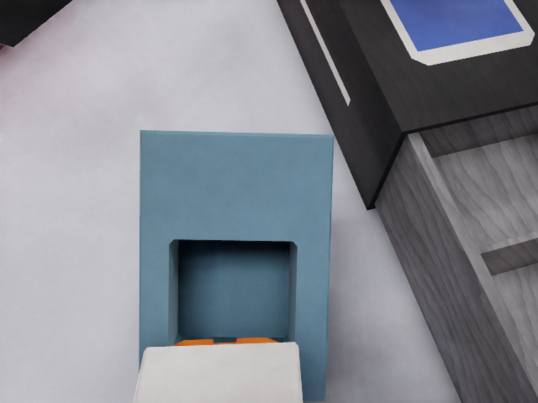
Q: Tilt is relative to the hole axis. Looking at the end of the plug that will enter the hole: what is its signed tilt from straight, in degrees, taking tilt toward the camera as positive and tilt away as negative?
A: 26°
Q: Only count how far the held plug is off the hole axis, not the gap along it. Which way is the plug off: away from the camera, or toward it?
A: away
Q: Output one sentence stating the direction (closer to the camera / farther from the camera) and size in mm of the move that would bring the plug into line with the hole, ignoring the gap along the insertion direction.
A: Move it 8.5 mm closer to the camera.
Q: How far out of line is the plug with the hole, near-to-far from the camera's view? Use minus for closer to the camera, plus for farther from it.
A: +8.5 mm
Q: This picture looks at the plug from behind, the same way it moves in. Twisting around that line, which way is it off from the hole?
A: Counterclockwise.
